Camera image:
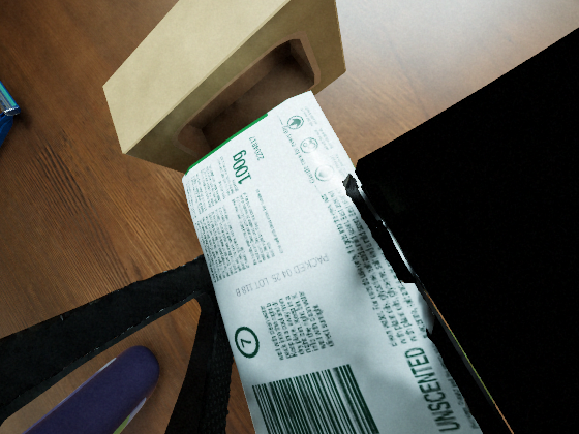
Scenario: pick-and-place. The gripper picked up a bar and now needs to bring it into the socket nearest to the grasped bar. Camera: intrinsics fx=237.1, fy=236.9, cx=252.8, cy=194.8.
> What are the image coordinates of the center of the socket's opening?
[246, 109]
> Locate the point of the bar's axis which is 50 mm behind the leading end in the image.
[309, 278]
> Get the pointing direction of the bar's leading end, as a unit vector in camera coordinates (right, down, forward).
[-0.35, -0.87, 0.35]
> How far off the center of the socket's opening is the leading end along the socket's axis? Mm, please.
18.1 mm
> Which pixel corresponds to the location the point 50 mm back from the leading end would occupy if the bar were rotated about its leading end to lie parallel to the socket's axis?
[321, 273]
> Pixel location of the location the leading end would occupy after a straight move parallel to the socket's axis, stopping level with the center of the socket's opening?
[232, 113]
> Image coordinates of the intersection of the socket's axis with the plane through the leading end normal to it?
[265, 142]
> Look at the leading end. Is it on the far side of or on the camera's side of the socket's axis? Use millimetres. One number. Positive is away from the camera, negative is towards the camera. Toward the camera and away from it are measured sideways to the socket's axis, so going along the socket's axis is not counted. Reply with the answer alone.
-2.4
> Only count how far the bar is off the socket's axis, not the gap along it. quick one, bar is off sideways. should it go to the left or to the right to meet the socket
to the right
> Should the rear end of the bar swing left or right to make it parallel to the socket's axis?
right
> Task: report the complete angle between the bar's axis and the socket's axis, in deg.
5 deg
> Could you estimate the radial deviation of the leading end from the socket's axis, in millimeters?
6.1 mm
